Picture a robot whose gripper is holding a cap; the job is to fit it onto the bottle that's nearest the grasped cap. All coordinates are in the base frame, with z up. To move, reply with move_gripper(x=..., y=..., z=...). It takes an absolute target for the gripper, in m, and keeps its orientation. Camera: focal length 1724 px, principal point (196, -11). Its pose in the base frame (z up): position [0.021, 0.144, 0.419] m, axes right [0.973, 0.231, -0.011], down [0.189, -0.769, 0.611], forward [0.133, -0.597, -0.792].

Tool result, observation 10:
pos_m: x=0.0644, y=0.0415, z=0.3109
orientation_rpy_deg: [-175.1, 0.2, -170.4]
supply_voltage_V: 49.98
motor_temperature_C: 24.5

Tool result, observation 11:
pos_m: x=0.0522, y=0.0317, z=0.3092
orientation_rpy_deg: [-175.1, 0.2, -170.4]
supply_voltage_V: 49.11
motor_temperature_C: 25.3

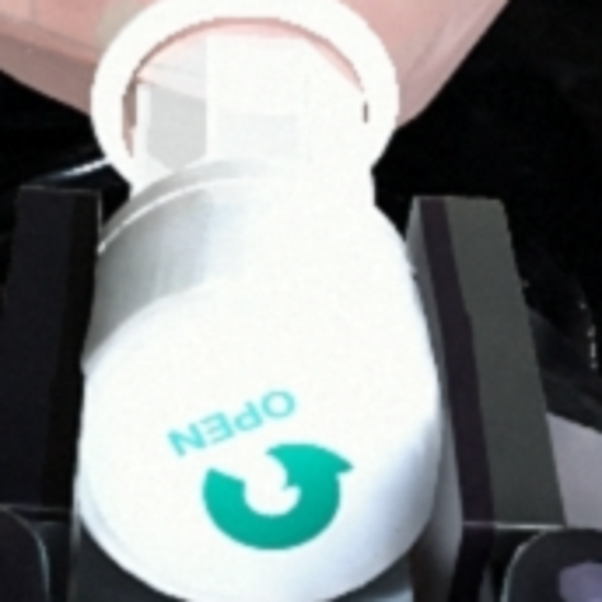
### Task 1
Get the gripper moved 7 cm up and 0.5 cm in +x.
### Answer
move_gripper(x=0.0572, y=0.0317, z=0.3792)

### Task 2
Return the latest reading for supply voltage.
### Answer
49.11 V
